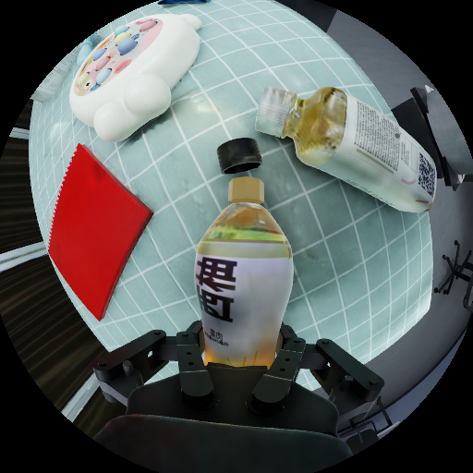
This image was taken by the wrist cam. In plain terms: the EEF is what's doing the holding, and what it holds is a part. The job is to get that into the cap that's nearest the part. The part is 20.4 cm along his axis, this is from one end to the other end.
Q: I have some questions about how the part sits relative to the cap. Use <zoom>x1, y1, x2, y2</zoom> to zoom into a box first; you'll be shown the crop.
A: <zoom>190, 120, 380, 310</zoom>
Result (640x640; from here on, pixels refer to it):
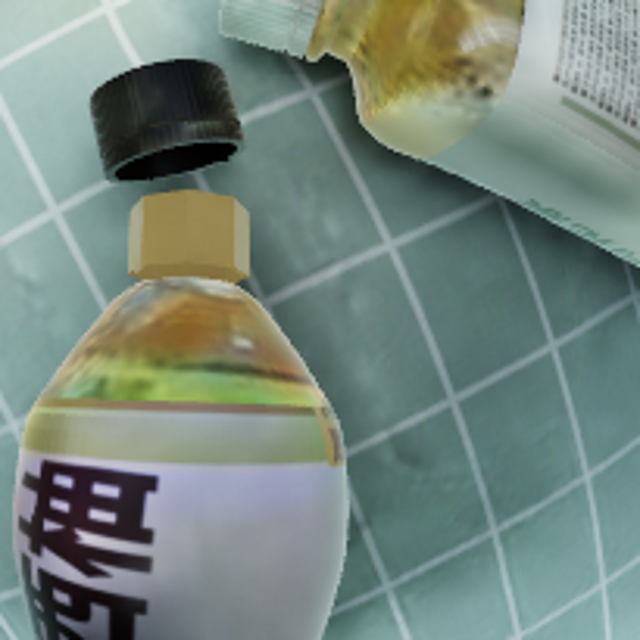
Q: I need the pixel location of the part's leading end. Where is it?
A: (189, 211)
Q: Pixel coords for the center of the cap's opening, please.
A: (176, 162)
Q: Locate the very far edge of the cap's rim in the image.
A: (179, 174)
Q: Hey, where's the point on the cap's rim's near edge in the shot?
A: (172, 147)
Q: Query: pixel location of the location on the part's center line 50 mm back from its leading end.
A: (183, 445)
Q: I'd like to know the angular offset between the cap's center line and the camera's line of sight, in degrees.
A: 77°
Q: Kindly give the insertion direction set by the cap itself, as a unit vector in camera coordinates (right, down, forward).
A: [-0.23, -0.96, -0.16]
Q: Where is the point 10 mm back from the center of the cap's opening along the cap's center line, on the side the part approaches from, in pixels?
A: (186, 206)
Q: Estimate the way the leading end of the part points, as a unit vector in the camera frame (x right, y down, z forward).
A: [0.03, -1.00, 0.03]
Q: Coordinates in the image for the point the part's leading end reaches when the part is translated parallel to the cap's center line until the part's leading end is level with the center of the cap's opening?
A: (178, 164)
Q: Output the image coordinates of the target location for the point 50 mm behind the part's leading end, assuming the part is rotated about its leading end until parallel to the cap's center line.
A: (239, 432)
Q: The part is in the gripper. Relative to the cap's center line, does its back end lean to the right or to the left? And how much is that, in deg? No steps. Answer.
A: Left, 14°
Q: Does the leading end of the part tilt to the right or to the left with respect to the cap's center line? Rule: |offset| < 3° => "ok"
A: Right
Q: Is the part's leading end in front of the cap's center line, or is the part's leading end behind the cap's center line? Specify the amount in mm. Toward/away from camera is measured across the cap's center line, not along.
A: Can't tell exactly from this view: probably between 8.0 mm in front and 6.0 mm behind. A closer look or another angle would help.
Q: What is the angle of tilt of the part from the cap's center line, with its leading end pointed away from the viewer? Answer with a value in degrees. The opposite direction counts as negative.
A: 12
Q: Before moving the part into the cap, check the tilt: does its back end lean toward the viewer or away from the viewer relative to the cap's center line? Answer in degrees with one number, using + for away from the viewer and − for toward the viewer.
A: -12
